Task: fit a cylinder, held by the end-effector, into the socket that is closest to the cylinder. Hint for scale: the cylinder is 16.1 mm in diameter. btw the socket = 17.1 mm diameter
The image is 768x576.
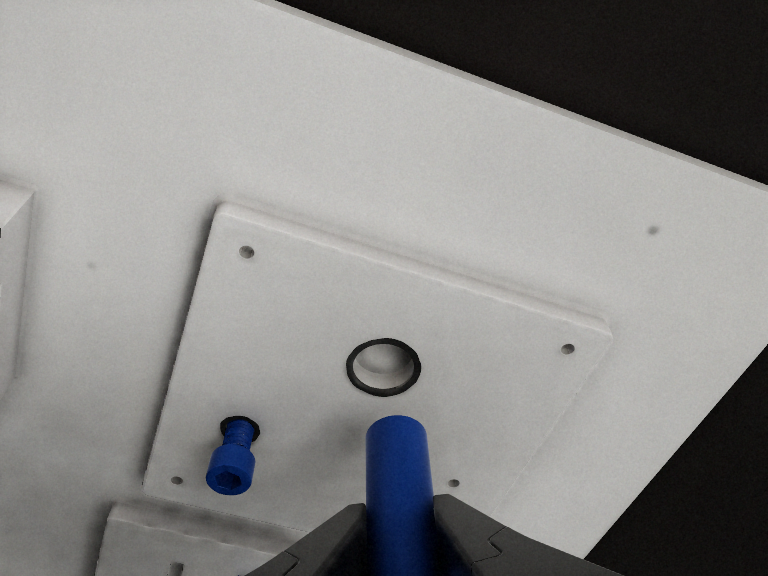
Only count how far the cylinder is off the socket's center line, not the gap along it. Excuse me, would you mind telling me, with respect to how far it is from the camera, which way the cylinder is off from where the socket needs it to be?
Too far from the camera
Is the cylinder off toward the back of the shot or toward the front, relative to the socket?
Toward the back
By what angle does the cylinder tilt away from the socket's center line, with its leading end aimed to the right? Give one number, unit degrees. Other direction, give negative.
-2
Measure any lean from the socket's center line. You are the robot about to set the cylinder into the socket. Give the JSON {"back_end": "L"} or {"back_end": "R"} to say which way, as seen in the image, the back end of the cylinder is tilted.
{"back_end": "R"}
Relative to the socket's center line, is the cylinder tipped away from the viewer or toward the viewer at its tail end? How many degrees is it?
toward, 2°
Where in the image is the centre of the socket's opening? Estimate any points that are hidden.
[383, 367]
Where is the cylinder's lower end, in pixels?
[396, 437]
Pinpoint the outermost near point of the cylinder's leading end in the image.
[396, 413]
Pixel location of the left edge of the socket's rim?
[352, 368]
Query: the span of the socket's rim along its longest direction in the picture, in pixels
61 px
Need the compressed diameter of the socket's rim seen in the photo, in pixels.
46 px
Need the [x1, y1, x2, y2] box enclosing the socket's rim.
[352, 344, 413, 390]
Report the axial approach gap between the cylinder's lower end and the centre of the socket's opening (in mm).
19.9 mm
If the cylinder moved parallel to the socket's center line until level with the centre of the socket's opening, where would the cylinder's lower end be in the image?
[395, 385]
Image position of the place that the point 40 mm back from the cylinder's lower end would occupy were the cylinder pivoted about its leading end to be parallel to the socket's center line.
[398, 573]
